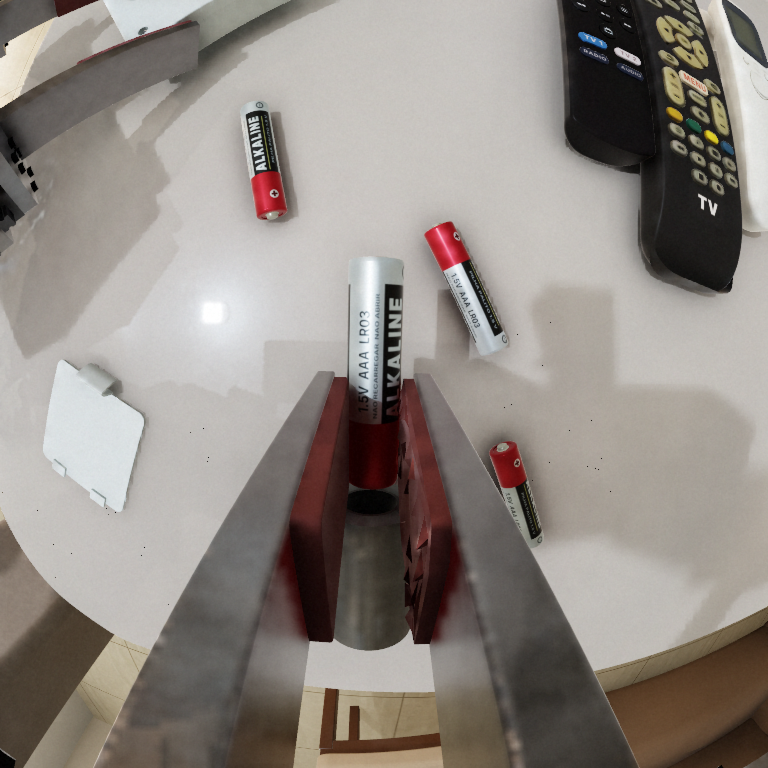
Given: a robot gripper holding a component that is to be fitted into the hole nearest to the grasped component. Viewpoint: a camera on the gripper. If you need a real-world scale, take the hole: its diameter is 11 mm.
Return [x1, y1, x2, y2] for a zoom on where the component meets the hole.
[170, 260, 480, 570]
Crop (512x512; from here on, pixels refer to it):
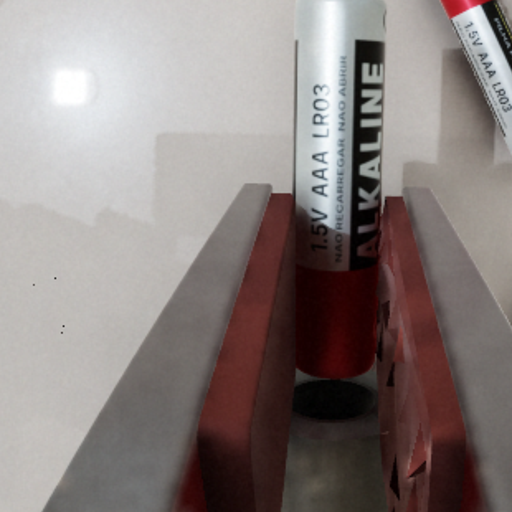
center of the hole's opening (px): (330, 398)
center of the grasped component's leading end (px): (333, 370)
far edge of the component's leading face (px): (333, 353)
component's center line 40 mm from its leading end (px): (340, 35)
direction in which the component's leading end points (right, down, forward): [-0.02, 0.98, 0.20]
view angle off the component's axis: 63 degrees
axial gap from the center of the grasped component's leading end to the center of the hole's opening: 0.29 cm
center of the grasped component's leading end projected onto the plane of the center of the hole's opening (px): (333, 390)
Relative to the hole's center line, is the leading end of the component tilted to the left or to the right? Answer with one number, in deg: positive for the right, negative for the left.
0
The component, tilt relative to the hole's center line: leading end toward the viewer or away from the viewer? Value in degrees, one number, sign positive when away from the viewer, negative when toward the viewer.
2
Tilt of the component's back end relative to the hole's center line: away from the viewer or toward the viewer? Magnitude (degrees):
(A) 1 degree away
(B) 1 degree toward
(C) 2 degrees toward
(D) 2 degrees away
C
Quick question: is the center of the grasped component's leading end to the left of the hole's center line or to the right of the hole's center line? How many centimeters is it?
right, 0.03 cm
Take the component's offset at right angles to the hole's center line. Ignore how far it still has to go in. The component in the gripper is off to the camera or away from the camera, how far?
Away from the camera, 2.2 mm.
